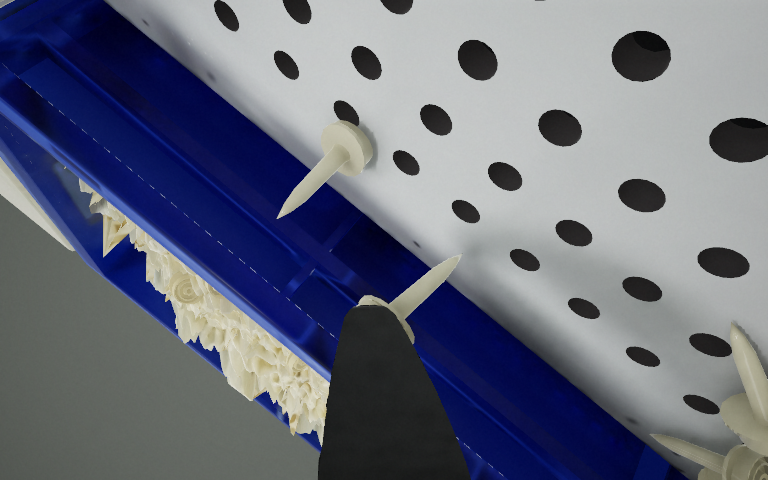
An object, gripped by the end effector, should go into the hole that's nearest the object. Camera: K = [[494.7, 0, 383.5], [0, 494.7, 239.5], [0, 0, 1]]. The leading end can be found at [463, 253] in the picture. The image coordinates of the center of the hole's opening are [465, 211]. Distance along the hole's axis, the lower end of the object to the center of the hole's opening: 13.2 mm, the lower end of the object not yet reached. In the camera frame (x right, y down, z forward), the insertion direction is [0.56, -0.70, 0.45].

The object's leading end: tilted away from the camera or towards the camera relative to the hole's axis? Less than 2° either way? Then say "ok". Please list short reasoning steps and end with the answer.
Leading end at [463, 253]
20 mm back along its center line: [417, 293]
If it were straight, that would be at [428, 302]
The difference has a component of 0.0 px towards the camera
At about 1.42 px/mm, that's 0.0 / 1.42 = 0.0 mm
Its tail end leans asin(0.0 / 20) = 0° that way
Answer: ok
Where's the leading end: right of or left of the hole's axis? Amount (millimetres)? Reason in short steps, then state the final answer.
Leading end at [463, 253], hole at [465, 211]
Gap along the axis ≈ 13.2 mm
Pushed straight in, it lands at [483, 223]
Its miss has a component of 21.4 px right
Scale that way ≈ 3.18 px/mm
Offset = 21.4 / 3.18 = 6.7 mm
Answer: 6.7 mm right
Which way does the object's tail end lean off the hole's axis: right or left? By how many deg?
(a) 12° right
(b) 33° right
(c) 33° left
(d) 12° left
d
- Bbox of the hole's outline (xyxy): [451, 199, 480, 223]
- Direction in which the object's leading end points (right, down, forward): [0.72, -0.56, 0.41]
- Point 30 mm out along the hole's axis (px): [415, 280]
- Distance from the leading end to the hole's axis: 6.7 mm
